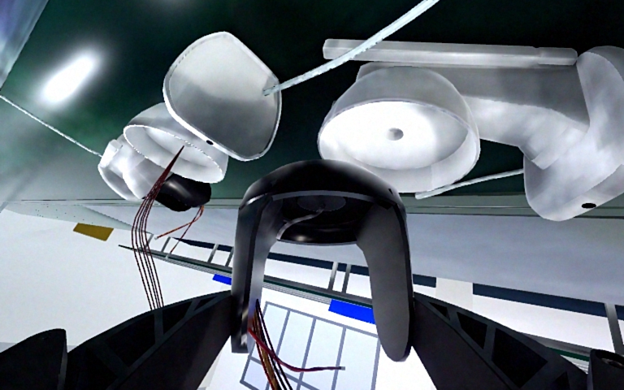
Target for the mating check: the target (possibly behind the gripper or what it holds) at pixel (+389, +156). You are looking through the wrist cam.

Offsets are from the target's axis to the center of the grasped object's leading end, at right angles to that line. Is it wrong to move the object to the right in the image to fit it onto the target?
No
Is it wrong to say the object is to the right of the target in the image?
Yes
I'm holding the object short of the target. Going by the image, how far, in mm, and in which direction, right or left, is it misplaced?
34.1 mm, left
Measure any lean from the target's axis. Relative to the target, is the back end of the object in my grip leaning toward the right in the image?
Yes
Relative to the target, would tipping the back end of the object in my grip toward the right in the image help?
No
